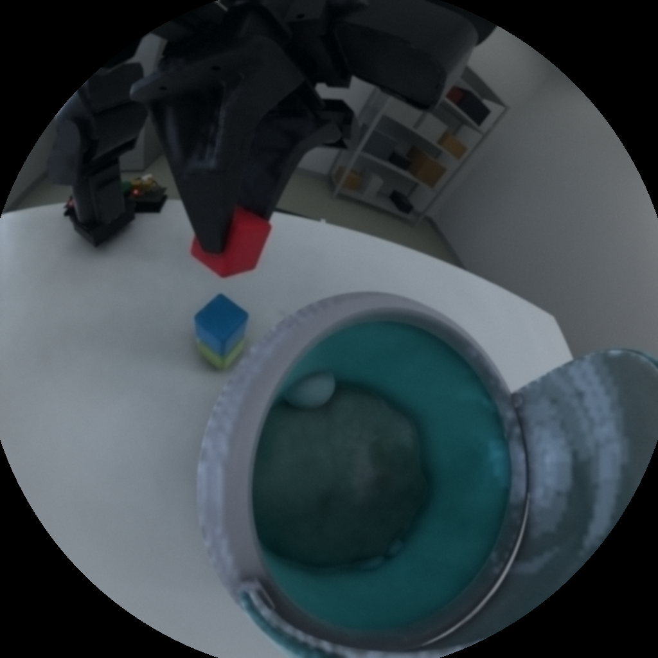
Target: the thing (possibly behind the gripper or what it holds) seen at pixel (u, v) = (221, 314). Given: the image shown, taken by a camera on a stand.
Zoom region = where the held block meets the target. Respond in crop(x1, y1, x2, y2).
crop(130, 190, 340, 400)
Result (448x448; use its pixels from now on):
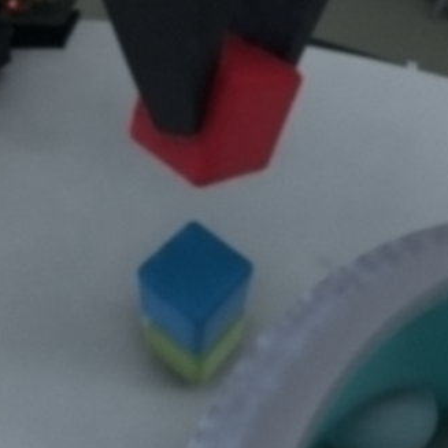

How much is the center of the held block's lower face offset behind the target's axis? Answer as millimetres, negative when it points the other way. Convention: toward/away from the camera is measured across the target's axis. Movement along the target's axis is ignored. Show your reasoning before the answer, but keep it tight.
Leading end at [196, 155], target at [195, 265]
Gap along the axis ≈ 38.2 mm
Pushed straight on, it lands at [189, 251]
Its miss has a component of 13.2 px away from the viewer
Scale that way ≈ 2.94 px/mm
Offset = 13.2 / 2.94 = 4.5 mm
Answer: +4.5

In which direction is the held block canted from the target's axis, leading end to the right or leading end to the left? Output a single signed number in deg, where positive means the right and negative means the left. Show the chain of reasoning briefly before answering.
Leading end at [196, 155]
20 mm back along its center line: [223, 74]
If it were straight, that would be at [205, 86]
The difference has a component of 15.8 px to the right
At about 4.69 px/mm, that's 15.8 / 4.69 = 3.4 mm
Its upper end leans asin(3.4 / 20) = 10° that way, so its leading end points to the left
Answer: -10

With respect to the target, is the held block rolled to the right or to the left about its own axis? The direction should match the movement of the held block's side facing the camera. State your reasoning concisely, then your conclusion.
Across its leading end, its midline runs from [162, 131] to [235, 183]
Matched to the target, that would run from [159, 132] to [238, 181]
So it's rolled about 6° to the left
Answer: Left

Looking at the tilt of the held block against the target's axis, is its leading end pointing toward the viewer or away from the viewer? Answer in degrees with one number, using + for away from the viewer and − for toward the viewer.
-20

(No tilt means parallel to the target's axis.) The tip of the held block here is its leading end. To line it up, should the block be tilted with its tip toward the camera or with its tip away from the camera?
Tilt it 20° with its tip away from the camera.
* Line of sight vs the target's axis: 33 deg
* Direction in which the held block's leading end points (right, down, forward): [-0.46, 0.74, 0.49]
